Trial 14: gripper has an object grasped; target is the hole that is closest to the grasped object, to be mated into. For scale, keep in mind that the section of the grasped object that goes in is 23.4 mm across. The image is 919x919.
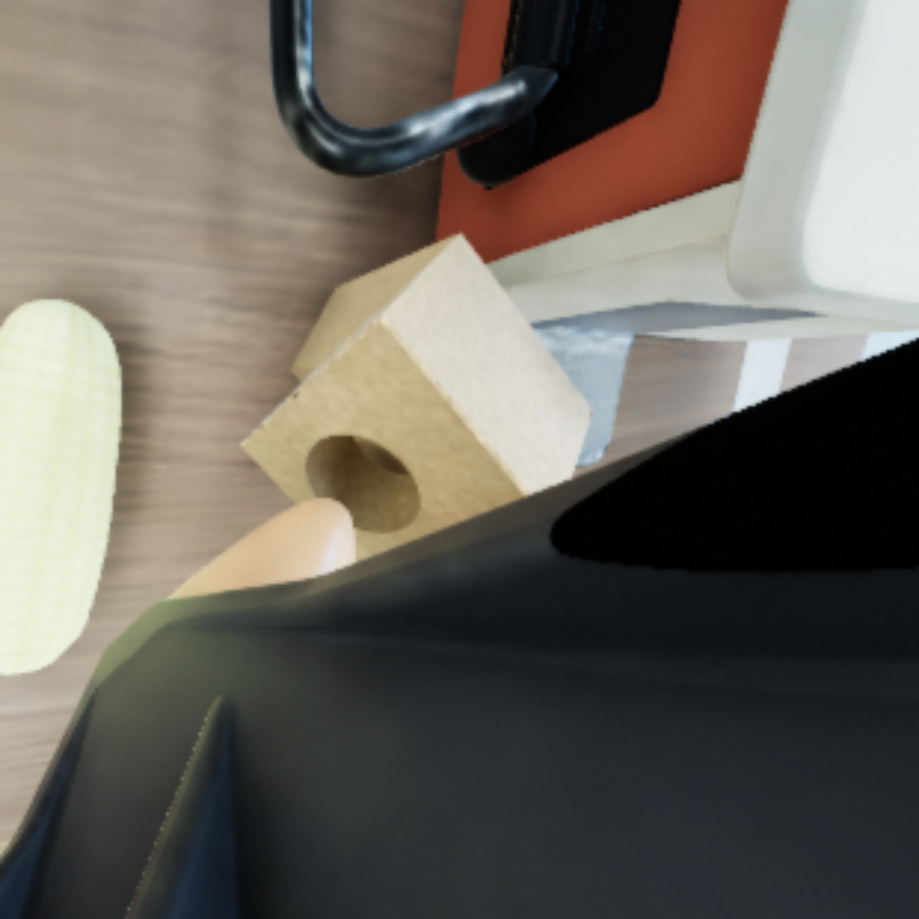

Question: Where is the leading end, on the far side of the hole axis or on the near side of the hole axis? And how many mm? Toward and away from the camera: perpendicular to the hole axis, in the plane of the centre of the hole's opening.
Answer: near side, 5 mm

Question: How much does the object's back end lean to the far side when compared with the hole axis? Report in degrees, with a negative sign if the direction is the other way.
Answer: 8.8

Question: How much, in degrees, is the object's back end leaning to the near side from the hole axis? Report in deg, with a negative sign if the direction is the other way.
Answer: -8.8

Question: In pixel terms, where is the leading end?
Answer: (336, 505)

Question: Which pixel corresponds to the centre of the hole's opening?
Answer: (359, 487)

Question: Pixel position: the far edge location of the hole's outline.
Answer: (337, 518)

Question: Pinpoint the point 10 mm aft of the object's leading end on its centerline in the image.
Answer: (309, 550)

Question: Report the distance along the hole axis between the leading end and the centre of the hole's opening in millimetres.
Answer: 11 mm

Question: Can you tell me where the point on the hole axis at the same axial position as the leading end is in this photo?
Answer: (333, 524)

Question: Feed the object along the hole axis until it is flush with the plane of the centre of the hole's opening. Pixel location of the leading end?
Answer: (363, 467)
